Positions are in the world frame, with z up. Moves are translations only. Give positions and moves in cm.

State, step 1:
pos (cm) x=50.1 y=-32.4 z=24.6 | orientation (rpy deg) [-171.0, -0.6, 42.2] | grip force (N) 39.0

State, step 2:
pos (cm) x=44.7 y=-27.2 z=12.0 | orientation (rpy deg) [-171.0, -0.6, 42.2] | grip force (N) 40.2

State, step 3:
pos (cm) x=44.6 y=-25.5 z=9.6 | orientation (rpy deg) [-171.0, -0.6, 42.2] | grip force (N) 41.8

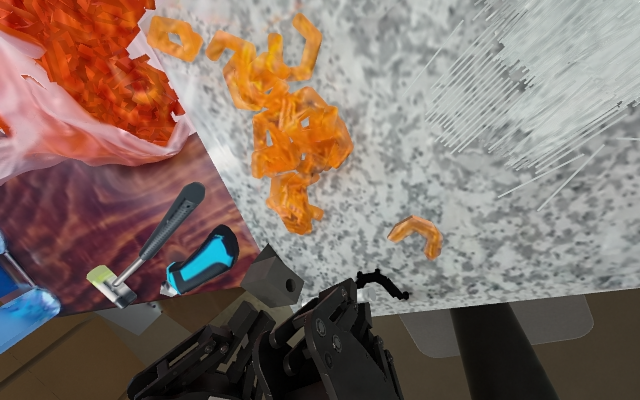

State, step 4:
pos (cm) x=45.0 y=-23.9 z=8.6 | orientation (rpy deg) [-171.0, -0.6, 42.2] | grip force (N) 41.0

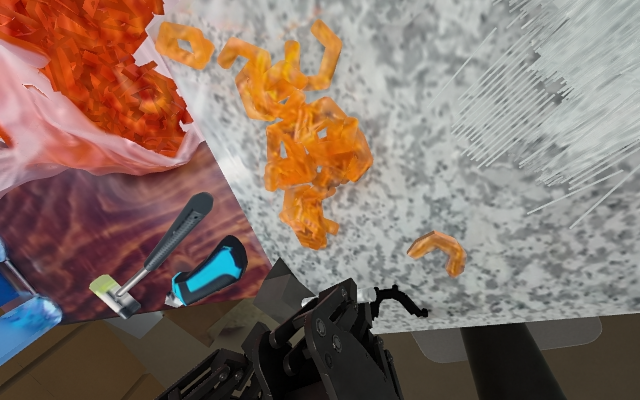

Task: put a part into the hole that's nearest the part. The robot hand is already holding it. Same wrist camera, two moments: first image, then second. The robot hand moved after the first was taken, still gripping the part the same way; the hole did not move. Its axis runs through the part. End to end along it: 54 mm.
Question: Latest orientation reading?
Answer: [-171.0, -0.6, 42.2]
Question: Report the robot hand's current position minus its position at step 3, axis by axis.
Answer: x=0.4 y=1.6 z=-1.0
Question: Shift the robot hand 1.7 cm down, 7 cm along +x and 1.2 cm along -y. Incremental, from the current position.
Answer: x=7.0 y=-1.2 z=-1.7
